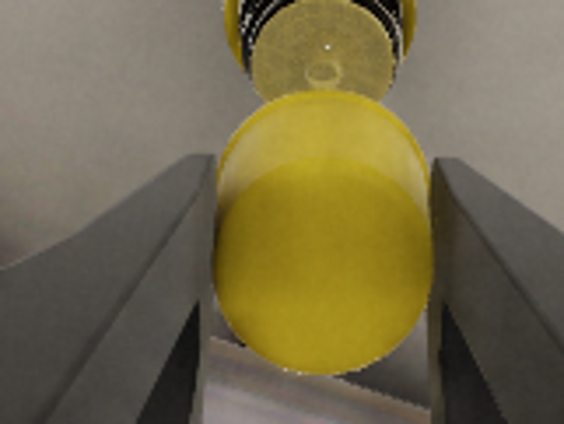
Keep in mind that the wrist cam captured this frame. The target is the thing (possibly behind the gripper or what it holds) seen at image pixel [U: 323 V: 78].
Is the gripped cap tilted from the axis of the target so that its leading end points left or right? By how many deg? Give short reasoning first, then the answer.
Leading end at (322, 195)
10 mm back along its center line: (322, 231)
If it were straight, that would be at (324, 255)
The difference has a component of 0.7 px left
At about 10.85 px/mm, that's 0.7 / 10.85 = 0.1 mm
Its tail end leans asin(0.1 / 10) = 1° that way, so its leading end points right
=> Right, 1°

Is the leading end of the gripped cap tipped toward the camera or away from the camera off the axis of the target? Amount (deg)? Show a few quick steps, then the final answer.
Leading end at (322, 195)
10 mm back along its center line: (322, 231)
If it were straight, that would be at (324, 255)
The difference has a component of 22.1 px toward the camera
At about 9.36 px/mm, that's 22.1 / 9.36 = 2.4 mm
Its tail end leans asin(2.4 / 10) = 14° that way, so its leading end points away from the camera
=> Away, 14°

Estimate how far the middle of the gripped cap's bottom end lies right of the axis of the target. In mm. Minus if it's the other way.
-0.7

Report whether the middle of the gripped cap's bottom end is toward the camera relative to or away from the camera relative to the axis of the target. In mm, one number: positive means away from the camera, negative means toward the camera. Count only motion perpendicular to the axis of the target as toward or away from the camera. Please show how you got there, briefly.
Leading end at (322, 195), target at (323, 78)
Gap along the axis ≈ 10.6 mm
Pushed straight on, it lands at (320, 140)
Its miss has a component of 61.4 px away from the camera
Scale that way ≈ 8.32 px/mm
Offset = 61.4 / 8.32 = 7.4 mm
=> 7.4
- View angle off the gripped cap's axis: 19°
